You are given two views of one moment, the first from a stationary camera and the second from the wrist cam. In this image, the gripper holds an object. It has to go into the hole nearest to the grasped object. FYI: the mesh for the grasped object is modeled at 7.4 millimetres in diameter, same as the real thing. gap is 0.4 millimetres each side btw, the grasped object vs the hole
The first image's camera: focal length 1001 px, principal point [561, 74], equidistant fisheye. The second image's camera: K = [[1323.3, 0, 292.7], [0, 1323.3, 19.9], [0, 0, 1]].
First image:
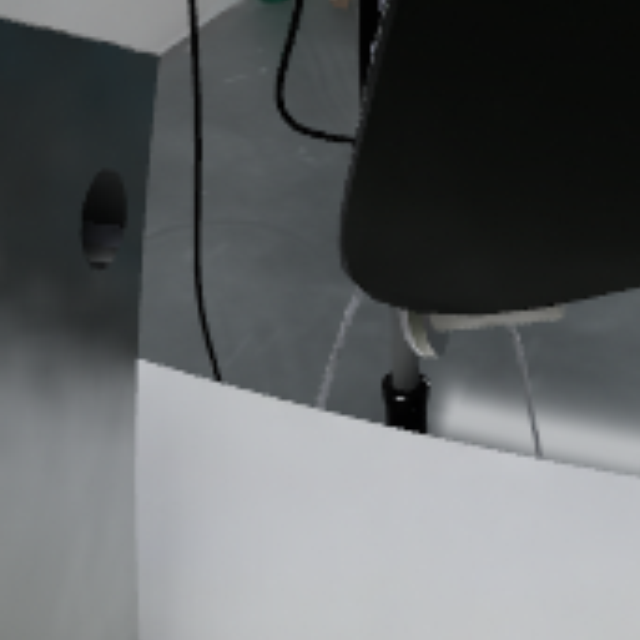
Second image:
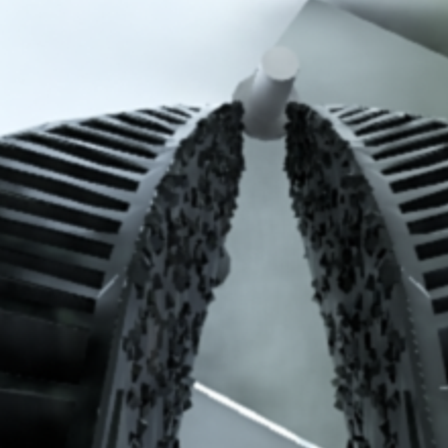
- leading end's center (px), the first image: [408, 307]
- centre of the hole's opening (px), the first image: [104, 219]
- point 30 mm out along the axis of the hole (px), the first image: [477, 265]
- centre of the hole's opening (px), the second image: [196, 262]
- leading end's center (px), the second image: [263, 113]
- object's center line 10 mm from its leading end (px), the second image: [278, 67]
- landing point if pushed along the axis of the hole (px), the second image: [231, 254]
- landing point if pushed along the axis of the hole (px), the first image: [84, 261]
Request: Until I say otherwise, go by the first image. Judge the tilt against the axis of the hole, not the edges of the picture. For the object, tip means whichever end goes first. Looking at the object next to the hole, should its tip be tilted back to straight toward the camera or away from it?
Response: Its tip should be tilted back toward the camera.
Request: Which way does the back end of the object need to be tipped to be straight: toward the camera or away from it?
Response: The back end needs to be tipped away from the camera.
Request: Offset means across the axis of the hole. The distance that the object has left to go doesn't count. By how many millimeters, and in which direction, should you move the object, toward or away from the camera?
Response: 2.6 mm away from the camera
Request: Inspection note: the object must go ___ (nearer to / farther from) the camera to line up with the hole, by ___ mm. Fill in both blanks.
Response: Farther from, 2.6 mm
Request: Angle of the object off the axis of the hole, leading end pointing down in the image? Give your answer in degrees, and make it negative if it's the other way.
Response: 11
